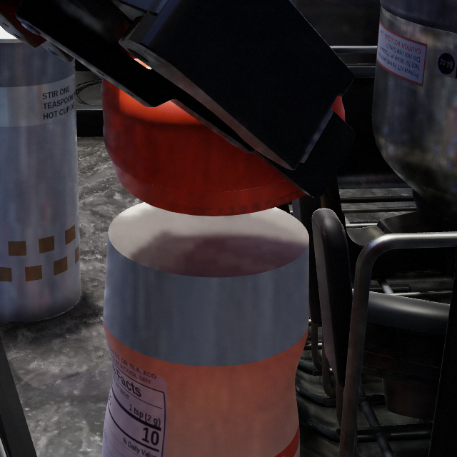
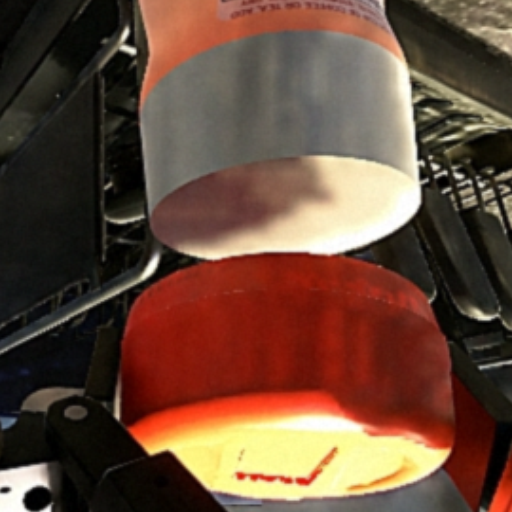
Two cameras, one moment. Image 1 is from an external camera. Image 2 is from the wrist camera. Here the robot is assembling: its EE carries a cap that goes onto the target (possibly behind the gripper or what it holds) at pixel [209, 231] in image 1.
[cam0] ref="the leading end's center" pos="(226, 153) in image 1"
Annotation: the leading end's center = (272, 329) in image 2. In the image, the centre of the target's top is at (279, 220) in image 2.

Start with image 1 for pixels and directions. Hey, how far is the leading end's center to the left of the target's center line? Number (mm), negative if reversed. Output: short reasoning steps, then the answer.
Leading end at (226, 153), target at (209, 231)
Gap along the axis ≈ 27.6 mm
Pushed straight on, it lands at (223, 232)
Its miss has a component of 14.3 px right
Scale that way ≈ 3.03 px/mm
Offset = 14.3 / 3.03 = 4.7 mm
So: -4.7
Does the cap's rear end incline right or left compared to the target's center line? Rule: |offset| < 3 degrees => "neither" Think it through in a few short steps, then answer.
Leading end at (226, 153)
10 mm back along its center line: (224, 125)
If it were straight, that would be at (227, 123)
The difference has a component of 3.4 px left
At about 3.19 px/mm, that's 3.4 / 3.19 = 1.1 mm
Its rear end leans asin(1.1 / 10) = 6° that way, so its leading end points right
So: left
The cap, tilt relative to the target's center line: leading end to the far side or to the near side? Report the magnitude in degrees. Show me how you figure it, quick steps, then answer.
Leading end at (226, 153)
10 mm back along its center line: (224, 125)
If it were straight, that would be at (227, 123)
The difference has a component of 1.9 px to the near side
At about 0.98 px/mm, that's 1.9 / 0.98 = 1.9 mm
Its rear end leans asin(1.9 / 10) = 11° that way, so its leading end points to the far side
So: far side, 11 degrees
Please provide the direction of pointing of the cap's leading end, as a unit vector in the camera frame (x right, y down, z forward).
[0.07, 0.82, 0.57]
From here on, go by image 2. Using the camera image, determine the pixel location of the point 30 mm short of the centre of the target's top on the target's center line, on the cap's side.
(289, 335)
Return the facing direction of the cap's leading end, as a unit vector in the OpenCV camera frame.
[0.07, -0.86, 0.50]
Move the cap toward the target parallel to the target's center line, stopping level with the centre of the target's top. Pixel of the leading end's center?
(264, 226)
